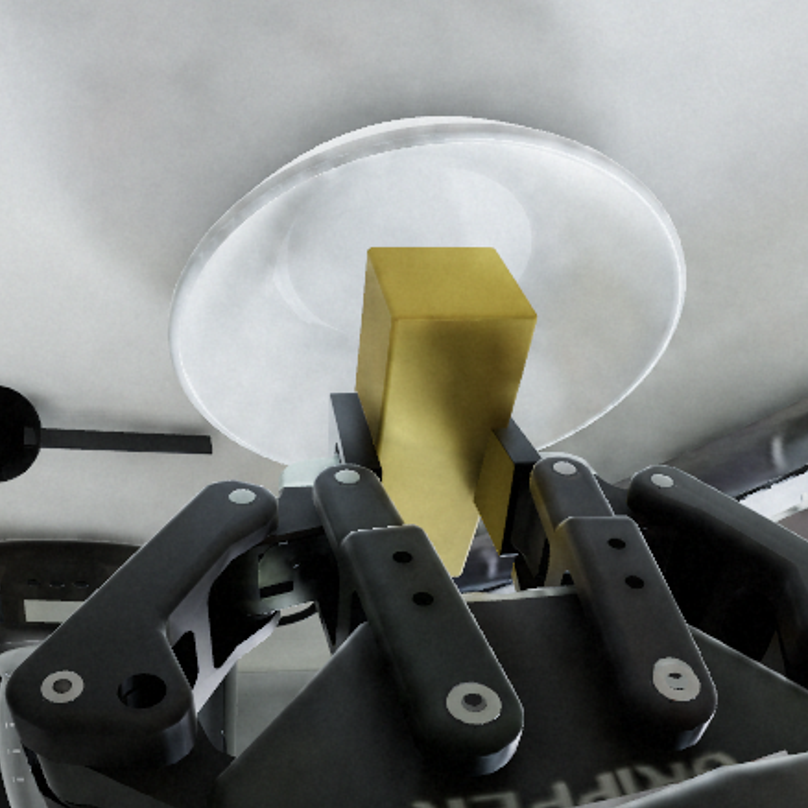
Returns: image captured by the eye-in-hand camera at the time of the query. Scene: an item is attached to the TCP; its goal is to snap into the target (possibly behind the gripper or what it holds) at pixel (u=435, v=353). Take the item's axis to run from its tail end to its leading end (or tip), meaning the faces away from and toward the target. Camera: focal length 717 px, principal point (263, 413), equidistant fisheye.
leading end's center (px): (410, 394)

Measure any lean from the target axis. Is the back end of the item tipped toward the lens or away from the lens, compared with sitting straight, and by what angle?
Toward the lens, 13°

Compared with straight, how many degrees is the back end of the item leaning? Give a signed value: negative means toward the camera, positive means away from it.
-13°
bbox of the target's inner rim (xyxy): [183, 144, 668, 475]
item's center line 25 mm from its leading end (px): (429, 468)
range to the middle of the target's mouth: 18.4 cm
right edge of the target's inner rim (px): (670, 310)
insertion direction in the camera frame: [-0.02, -0.83, 0.56]

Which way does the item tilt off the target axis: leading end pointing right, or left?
left
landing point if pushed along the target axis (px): (404, 358)
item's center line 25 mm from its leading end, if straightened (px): (424, 483)

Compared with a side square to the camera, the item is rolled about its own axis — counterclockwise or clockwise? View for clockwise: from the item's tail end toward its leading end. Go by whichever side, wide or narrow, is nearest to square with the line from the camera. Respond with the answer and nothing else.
clockwise
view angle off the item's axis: 42°
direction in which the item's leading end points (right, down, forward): [-0.02, -0.67, 0.74]
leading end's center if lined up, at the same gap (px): (442, 389)
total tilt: 14°
